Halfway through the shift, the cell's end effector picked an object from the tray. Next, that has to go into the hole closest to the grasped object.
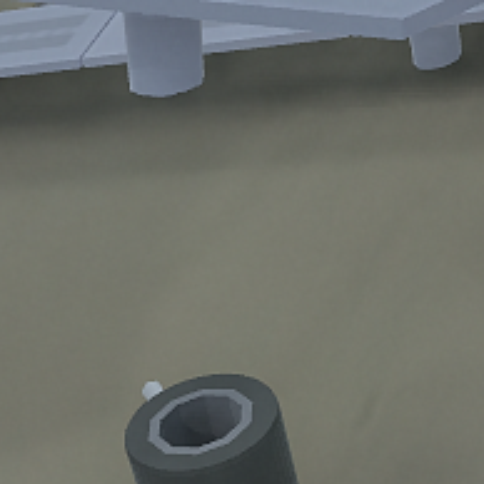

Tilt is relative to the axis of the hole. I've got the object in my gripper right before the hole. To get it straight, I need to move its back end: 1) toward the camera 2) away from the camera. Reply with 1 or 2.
1

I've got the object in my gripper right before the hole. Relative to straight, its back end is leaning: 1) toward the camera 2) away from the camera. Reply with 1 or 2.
2

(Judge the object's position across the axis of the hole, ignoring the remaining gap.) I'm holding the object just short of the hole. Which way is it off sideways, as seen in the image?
Right.

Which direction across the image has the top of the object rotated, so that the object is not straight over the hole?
Right

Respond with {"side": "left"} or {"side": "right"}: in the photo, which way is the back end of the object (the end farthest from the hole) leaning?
{"side": "right"}

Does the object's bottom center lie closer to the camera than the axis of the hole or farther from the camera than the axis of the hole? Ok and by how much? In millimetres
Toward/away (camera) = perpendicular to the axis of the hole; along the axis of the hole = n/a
farther, 6 mm

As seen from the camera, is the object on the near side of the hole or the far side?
far

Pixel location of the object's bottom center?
[166, 84]

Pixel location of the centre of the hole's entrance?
[200, 421]

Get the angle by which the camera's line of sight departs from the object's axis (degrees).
74°

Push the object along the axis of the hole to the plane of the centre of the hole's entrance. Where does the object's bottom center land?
[239, 369]
